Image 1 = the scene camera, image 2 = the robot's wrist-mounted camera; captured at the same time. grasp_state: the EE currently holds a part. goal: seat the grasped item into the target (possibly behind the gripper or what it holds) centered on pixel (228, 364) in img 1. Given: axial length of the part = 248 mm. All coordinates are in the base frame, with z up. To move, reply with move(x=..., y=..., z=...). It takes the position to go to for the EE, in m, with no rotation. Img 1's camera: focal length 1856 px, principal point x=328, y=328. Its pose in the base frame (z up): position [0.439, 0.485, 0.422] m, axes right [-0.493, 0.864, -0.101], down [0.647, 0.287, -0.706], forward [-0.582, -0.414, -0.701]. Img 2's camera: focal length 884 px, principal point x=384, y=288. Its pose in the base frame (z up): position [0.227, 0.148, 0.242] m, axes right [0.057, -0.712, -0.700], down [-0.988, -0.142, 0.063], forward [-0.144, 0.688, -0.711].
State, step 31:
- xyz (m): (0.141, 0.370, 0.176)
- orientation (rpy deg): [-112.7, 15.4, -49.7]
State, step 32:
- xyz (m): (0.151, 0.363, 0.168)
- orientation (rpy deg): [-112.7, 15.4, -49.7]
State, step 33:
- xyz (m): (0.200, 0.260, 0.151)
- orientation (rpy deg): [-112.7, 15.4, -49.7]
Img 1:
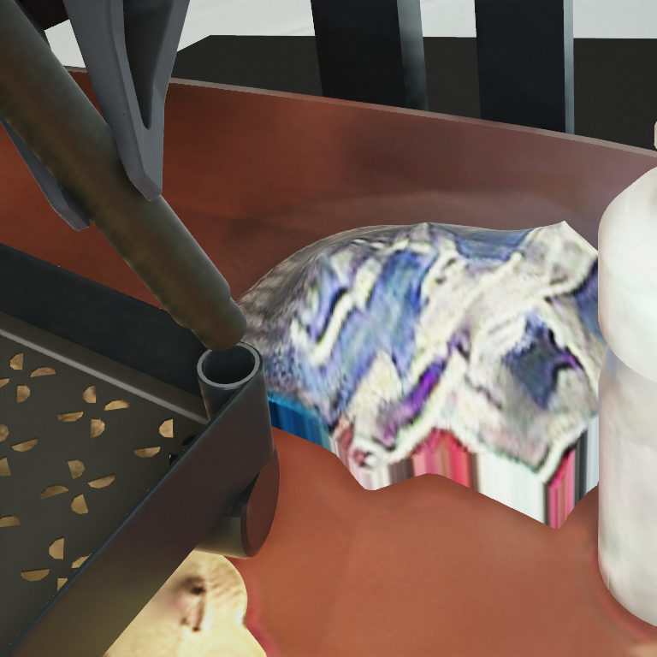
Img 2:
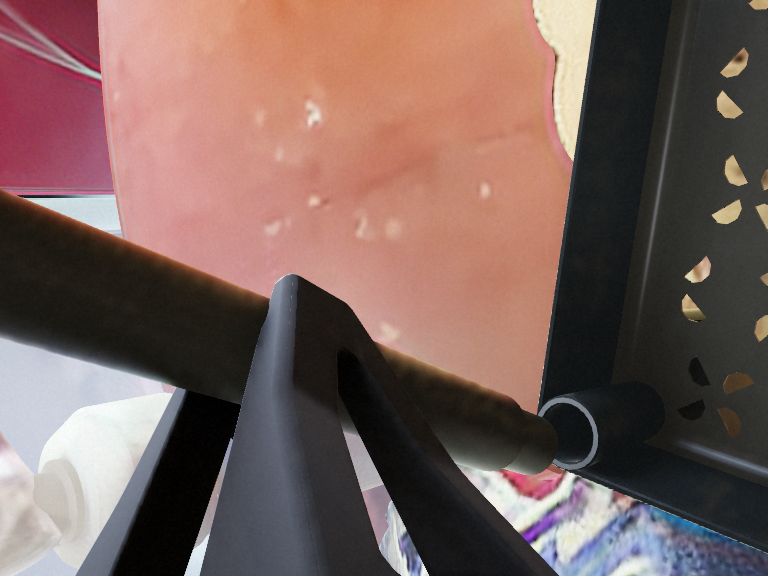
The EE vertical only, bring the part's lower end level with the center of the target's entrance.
move(x=0.200, y=0.260, z=0.138)

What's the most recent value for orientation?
[-112.7, 15.4, -49.7]

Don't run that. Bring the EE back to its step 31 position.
move(x=0.141, y=0.370, z=0.176)
